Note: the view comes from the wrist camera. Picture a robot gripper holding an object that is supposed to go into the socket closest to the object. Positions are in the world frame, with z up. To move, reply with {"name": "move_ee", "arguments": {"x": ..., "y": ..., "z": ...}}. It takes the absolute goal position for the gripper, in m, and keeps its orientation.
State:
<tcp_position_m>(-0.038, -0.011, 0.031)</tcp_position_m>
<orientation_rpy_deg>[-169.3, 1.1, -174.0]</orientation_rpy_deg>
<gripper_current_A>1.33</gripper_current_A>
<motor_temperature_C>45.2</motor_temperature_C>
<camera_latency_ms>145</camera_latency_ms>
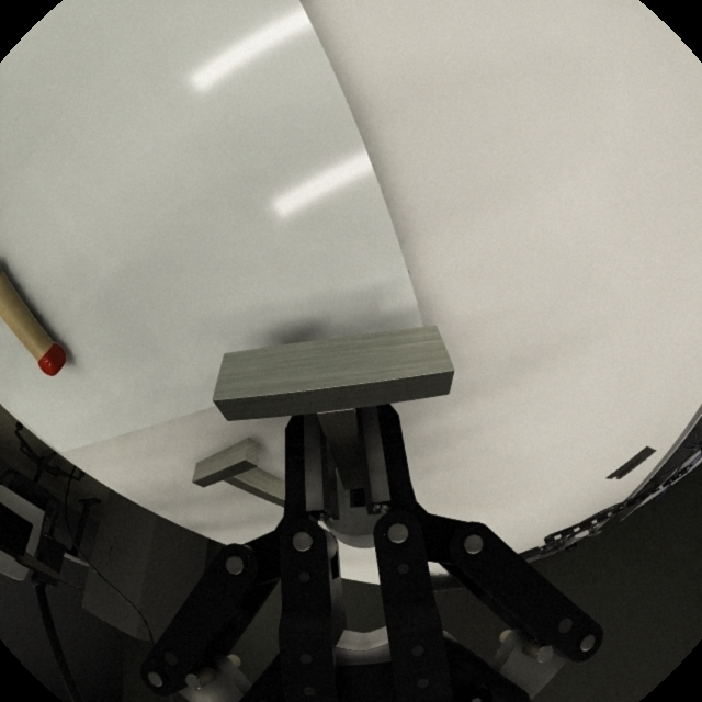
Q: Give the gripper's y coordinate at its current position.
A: -0.011 m
